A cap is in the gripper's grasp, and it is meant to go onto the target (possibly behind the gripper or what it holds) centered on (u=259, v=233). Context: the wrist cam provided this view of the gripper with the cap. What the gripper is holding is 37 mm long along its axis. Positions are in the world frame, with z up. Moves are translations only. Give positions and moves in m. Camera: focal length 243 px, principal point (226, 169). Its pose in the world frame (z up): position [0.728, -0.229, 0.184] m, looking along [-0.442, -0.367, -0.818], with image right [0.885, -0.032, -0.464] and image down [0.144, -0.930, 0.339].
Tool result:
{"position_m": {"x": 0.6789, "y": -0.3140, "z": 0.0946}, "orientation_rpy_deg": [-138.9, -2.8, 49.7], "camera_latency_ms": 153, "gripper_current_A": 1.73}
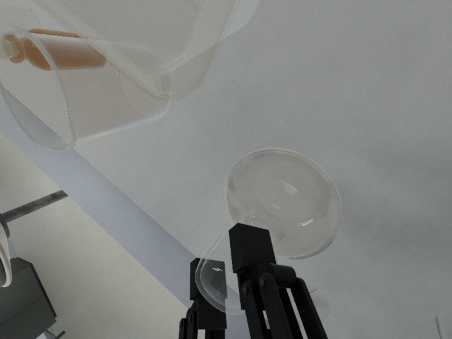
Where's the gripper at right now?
{"x": 0.6789, "y": -0.3140, "z": 0.0946}

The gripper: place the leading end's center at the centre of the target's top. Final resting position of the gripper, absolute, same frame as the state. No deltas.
{"x": 0.6788, "y": -0.3163, "z": 0.0796}
